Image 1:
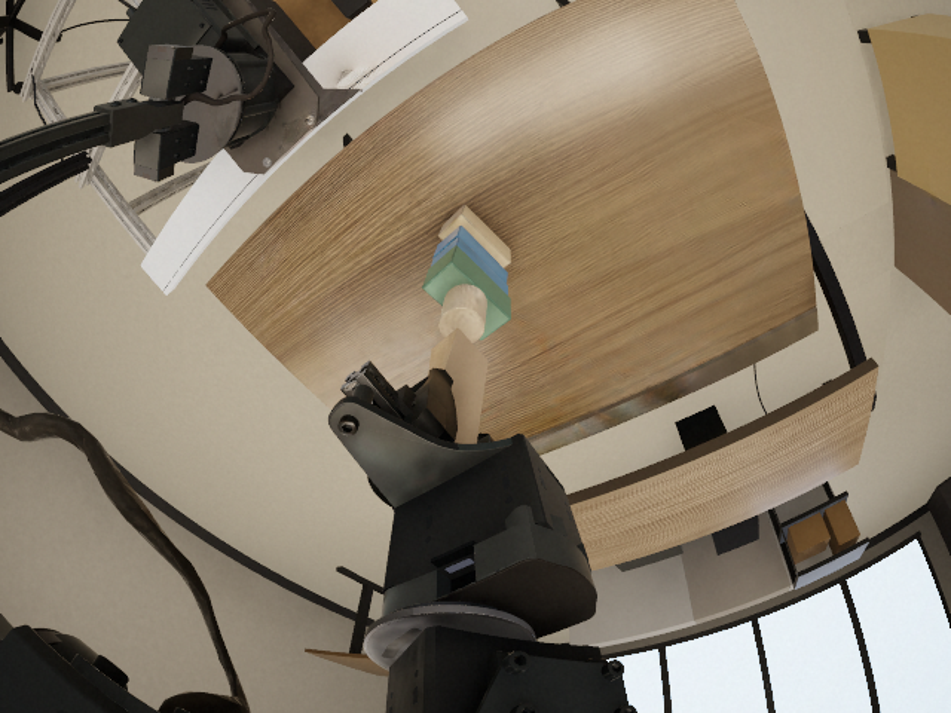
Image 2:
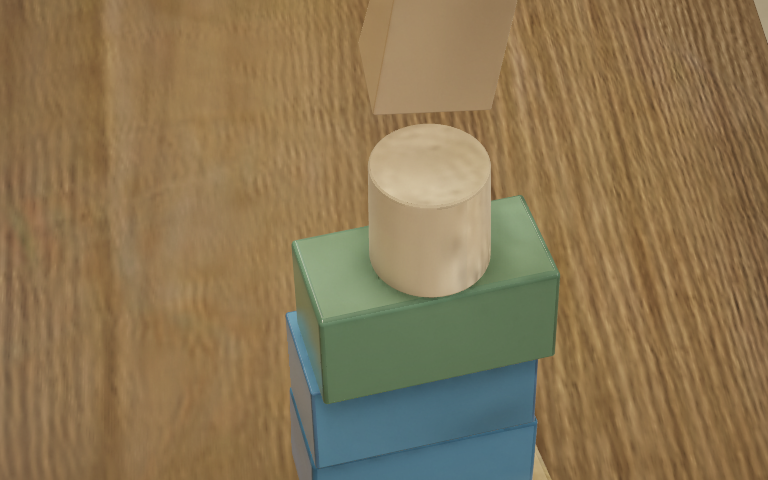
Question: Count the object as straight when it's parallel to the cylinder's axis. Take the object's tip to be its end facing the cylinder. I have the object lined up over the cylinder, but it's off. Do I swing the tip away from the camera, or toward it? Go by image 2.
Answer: Toward the camera.
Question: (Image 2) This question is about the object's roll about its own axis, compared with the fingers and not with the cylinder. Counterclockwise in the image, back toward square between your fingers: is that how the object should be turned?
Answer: No
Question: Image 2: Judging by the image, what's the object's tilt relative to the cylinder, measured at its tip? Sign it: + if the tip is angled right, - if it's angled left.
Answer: -10°
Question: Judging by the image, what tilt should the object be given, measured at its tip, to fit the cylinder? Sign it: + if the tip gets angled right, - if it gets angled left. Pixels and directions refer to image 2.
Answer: 10°
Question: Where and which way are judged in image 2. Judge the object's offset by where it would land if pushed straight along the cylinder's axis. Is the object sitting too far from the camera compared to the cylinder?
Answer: No
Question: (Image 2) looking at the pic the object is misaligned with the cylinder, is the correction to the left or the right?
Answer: to the right
